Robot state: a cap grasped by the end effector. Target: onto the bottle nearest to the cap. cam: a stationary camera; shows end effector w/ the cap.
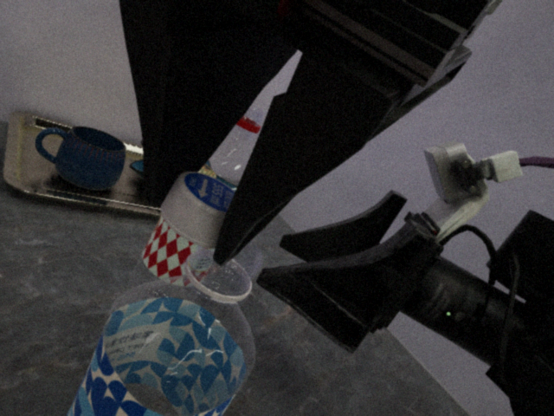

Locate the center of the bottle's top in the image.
(235, 244)
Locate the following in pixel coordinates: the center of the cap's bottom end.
(197, 222)
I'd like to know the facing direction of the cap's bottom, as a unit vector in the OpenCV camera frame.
[-0.53, 0.78, 0.34]
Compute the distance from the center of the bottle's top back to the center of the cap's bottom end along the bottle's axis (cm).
0.2
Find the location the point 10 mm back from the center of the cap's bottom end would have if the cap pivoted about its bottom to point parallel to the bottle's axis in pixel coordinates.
(207, 201)
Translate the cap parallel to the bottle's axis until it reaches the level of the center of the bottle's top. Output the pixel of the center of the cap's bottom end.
(195, 227)
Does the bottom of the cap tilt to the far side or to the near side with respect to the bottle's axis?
far side
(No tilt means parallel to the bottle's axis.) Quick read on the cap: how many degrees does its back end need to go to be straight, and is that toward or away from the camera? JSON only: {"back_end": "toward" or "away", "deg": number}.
{"back_end": "away", "deg": 2}
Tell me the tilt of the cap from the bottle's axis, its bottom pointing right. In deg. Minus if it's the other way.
-4
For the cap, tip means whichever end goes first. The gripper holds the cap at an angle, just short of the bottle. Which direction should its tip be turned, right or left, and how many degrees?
Right, 4 degrees
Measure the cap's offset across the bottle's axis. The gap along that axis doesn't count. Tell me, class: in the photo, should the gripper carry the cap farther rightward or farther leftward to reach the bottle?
It should carry it farther rightward.
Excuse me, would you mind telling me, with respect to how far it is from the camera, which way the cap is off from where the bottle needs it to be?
Too near the camera
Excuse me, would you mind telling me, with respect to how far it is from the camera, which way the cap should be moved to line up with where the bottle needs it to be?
Farther from the camera
